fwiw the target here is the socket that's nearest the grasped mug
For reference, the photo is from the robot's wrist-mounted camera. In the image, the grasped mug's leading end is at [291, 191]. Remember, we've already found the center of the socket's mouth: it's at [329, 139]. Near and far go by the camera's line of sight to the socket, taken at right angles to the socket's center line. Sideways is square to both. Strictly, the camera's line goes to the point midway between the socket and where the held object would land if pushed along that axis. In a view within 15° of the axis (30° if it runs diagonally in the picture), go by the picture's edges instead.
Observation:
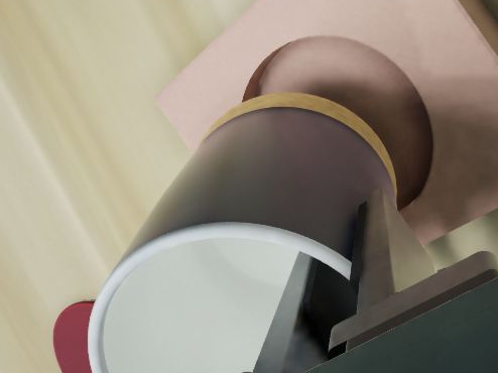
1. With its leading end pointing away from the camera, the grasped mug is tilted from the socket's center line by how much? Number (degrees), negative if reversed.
13

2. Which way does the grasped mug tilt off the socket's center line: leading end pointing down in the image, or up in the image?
up

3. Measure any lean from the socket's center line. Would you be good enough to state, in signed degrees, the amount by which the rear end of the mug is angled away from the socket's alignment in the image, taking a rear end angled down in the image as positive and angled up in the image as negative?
+14°

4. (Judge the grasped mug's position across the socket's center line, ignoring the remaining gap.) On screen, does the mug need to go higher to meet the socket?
Yes

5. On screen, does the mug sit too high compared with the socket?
No

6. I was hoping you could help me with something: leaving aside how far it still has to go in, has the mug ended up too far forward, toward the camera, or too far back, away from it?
back

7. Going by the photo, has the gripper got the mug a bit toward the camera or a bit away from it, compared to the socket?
A bit away from the camera, 17.4 mm.
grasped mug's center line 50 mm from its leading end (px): [273, 260]
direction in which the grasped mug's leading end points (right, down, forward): [0.14, -0.40, 0.90]
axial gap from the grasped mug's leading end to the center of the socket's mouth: 0.0169 m
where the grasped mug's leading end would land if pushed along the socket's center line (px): [309, 175]
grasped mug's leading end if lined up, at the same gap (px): [311, 153]
